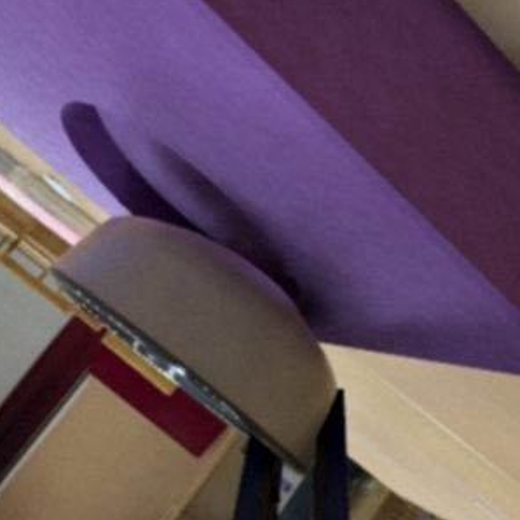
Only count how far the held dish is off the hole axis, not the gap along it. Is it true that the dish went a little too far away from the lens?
Yes
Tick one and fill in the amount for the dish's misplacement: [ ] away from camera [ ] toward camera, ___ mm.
Away from camera, 6 mm
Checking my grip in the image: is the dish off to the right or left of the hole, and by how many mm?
Right, 26 mm
